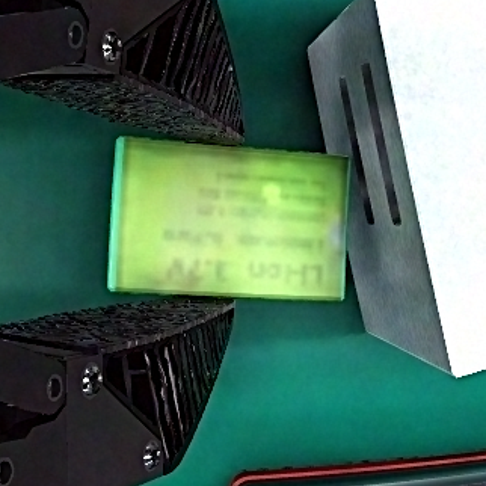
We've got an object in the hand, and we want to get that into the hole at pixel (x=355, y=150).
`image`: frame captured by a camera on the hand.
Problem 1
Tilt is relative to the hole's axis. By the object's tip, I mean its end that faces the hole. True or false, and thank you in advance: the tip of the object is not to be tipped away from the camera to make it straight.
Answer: True
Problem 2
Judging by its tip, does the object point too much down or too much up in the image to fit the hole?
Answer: down
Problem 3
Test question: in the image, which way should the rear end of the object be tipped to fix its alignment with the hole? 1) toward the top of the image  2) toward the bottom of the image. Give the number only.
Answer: 2
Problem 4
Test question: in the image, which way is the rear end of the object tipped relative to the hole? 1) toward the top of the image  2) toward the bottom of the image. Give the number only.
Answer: 1
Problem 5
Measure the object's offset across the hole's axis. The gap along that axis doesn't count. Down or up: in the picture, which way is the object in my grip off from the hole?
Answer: down
